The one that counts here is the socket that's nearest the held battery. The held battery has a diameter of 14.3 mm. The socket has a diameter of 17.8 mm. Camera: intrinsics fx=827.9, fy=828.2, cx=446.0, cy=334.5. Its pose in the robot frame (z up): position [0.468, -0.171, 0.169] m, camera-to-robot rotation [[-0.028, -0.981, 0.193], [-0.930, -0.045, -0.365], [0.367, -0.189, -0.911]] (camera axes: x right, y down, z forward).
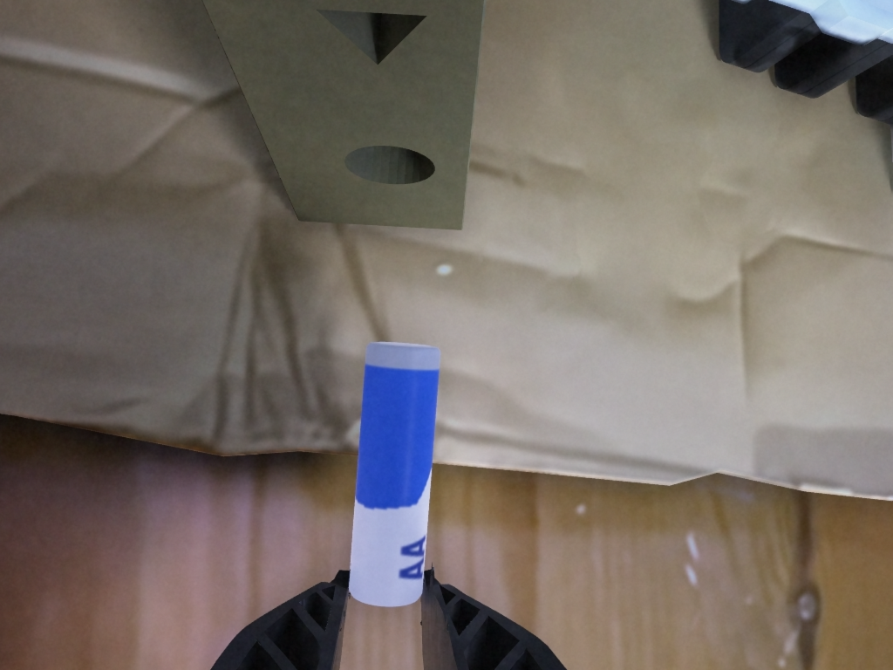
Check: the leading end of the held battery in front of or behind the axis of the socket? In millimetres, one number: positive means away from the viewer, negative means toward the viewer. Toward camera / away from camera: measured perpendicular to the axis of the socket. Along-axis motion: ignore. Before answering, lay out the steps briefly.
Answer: Leading end at (404, 344), socket at (389, 166)
Gap along the axis ≈ 34.8 mm
Pushed straight in, it lands at (415, 176)
Its miss has a component of 8.1 px away from the viewer
Scale that way ≈ 2.07 px/mm
Offset = 8.1 / 2.07 = 3.9 mm
=> +3.9
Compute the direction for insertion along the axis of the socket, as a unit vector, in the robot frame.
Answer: [1.00, -0.09, 0.00]
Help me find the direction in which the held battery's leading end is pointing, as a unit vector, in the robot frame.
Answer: [0.97, -0.01, 0.24]
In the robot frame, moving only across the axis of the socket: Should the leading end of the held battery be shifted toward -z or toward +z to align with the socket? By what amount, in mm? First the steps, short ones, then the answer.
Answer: Move to the right ≈ -5.2 mm, along [-0.08, -0.95, 0.29]
Move away from the viewer ≈ -3.9 mm, along [-0.03, -0.29, -0.96]
z: -5.2 × 0.29 + -3.9 × -0.96 = 2.2 mm
=> 2.2 mm +z
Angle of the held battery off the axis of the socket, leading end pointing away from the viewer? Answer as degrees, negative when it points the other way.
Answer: -15
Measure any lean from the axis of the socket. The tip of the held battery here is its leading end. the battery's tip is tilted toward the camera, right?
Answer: yes
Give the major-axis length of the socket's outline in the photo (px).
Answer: 91
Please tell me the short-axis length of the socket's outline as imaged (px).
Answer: 38
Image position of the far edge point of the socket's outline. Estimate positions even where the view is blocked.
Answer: (389, 184)
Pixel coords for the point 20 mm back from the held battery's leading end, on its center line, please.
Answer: (396, 446)
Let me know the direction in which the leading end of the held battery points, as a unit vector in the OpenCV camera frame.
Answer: [0.08, -1.00, -0.03]
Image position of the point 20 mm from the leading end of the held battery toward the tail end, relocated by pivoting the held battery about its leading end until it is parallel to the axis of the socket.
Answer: (397, 448)
